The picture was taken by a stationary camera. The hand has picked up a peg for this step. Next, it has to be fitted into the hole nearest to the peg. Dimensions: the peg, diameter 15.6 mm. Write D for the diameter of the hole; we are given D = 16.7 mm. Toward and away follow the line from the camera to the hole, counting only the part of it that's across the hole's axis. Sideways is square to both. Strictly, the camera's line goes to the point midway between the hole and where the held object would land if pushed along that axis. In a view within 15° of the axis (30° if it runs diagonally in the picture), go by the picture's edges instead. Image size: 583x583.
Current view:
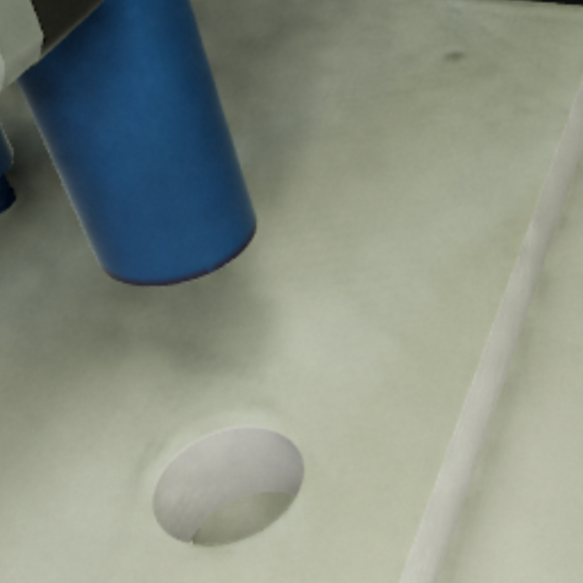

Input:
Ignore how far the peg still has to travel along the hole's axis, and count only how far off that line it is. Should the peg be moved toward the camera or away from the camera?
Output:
toward the camera
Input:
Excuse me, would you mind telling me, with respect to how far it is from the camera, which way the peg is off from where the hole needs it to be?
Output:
Too far from the camera
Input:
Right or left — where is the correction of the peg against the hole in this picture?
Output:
Left
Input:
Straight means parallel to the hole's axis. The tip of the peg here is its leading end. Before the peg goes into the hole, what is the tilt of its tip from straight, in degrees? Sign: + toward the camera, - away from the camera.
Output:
+2°
